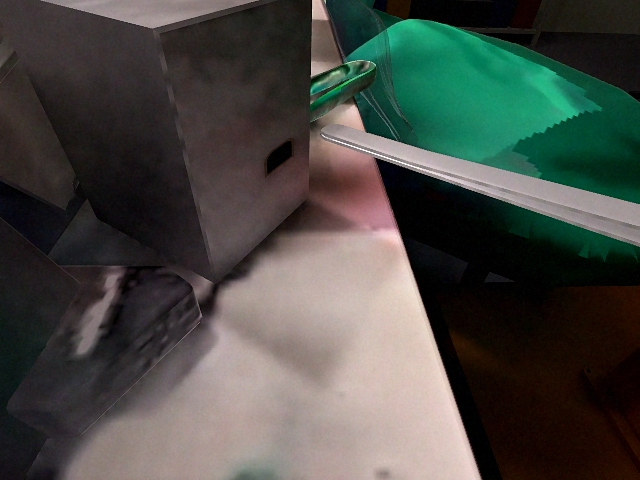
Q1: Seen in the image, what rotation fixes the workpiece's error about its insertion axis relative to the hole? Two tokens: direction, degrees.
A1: anticlockwise 6
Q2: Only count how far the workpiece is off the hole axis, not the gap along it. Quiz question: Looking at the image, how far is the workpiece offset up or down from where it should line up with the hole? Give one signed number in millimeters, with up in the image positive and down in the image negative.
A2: +10.3 mm
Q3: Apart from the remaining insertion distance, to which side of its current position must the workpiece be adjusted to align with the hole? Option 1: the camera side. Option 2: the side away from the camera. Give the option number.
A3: 2
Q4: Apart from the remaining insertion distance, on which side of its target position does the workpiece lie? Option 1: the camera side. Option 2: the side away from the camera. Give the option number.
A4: 1
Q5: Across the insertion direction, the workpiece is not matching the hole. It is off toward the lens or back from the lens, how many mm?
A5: Toward the lens, 3.2 mm.
